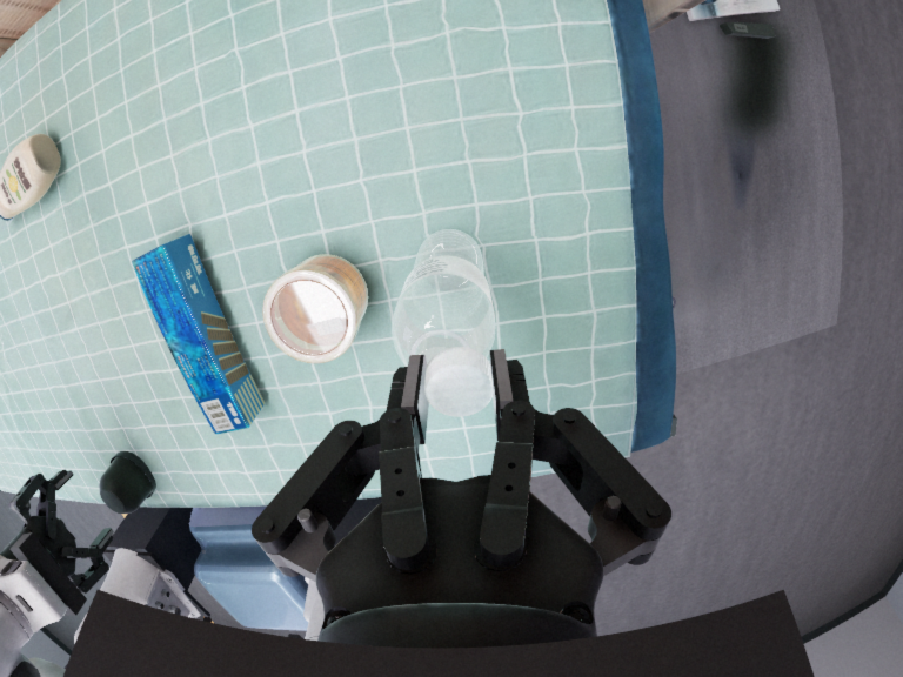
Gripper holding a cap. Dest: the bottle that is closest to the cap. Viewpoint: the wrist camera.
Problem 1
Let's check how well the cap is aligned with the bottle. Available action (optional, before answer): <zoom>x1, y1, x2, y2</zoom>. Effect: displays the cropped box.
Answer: <zoom>390, 290, 550, 450</zoom>
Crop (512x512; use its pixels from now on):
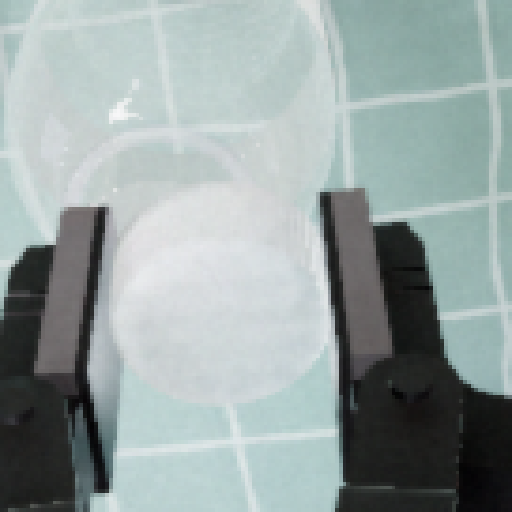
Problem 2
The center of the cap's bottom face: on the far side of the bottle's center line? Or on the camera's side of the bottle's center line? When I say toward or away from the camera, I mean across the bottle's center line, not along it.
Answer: Camera's side
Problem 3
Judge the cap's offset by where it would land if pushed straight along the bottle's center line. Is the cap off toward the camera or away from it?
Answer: toward
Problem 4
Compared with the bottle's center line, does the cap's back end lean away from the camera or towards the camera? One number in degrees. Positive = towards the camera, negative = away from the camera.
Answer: -9.5
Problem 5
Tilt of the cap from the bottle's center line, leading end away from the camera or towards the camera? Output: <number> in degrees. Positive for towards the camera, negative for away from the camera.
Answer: 9.5
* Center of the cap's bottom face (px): (219, 266)
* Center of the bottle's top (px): (158, 260)
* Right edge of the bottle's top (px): (248, 265)
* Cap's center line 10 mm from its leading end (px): (219, 312)
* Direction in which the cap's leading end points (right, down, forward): [0.00, -0.56, 0.83]
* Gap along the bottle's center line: 5 mm
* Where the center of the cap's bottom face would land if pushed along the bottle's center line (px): (219, 250)
